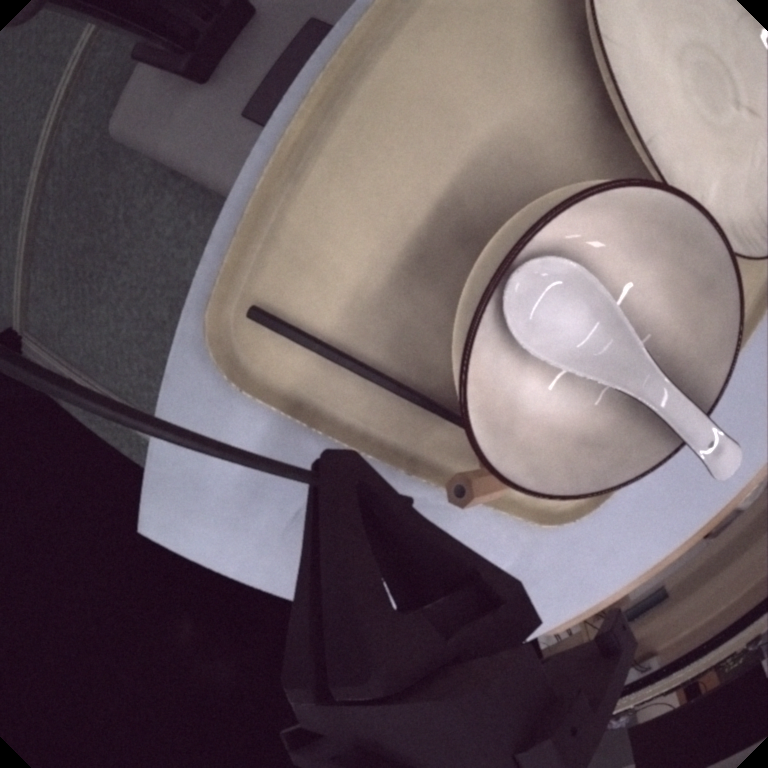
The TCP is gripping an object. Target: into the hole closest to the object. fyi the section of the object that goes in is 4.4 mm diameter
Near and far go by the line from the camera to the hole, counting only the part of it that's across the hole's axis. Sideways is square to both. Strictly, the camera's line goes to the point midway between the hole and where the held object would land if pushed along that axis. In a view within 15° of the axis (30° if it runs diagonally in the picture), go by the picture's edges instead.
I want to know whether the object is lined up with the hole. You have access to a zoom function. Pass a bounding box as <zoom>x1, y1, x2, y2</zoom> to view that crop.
<zoom>390, 450, 490, 550</zoom>
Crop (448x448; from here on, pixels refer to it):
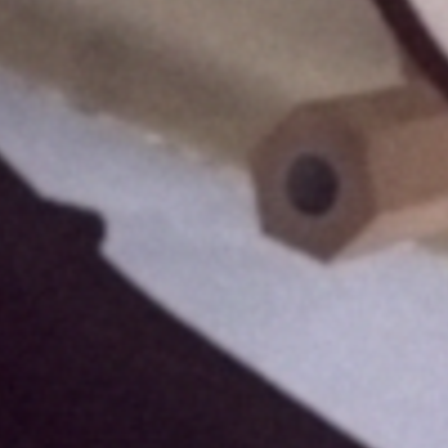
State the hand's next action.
Swing the object's back end 18.3 degrees toward the bottom of the picture and 4.8 degrees to the near side, pivoting on its leading end. Then slide it straight in.
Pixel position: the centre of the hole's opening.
(311, 185)
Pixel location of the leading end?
(95, 233)
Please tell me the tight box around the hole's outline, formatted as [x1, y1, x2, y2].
[284, 153, 338, 217]
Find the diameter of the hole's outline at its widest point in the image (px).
65 px
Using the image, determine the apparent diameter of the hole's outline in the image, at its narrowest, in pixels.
54 px
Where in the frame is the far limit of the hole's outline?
(285, 191)
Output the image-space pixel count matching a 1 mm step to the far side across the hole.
8.2
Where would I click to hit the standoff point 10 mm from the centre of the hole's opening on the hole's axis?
(253, 199)
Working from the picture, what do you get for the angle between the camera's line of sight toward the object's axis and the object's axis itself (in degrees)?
49.6 degrees
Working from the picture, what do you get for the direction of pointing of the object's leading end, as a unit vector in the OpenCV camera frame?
[0.79, 0.36, 0.50]
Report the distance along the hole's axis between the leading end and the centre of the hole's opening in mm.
33.1 mm
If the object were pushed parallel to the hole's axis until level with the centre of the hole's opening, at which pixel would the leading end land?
(311, 184)
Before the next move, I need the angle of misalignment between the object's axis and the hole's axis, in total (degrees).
18.9 degrees
